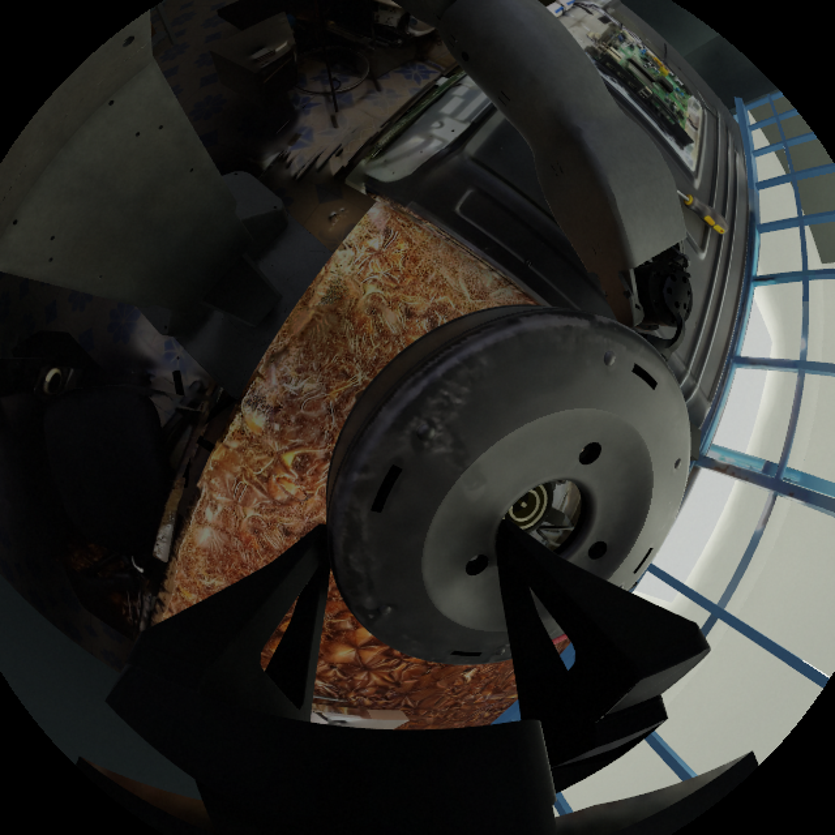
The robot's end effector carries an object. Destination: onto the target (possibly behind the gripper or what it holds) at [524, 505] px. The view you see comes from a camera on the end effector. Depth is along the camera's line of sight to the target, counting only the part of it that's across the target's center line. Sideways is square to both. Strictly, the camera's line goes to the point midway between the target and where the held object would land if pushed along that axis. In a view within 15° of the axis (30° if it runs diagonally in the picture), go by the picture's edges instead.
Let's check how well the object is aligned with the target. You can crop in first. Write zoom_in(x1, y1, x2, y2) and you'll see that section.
zoom_in(80, 90, 600, 610)
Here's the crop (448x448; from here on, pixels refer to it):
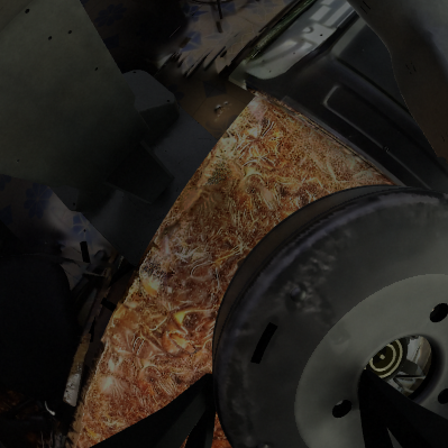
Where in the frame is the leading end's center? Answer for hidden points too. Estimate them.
[379, 352]
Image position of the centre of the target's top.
[382, 357]
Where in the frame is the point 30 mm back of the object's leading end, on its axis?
[410, 388]
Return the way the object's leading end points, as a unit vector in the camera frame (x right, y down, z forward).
[-0.17, -0.28, 0.95]
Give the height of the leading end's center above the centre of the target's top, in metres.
0.013 m
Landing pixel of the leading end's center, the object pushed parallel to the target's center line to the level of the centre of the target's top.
[366, 343]
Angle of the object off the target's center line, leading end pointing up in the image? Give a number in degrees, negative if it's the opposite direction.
8
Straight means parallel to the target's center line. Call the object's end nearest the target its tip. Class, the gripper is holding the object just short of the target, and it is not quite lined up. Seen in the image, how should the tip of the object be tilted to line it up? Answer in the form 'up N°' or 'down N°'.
down 8°
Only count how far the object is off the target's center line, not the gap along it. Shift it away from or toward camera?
Away
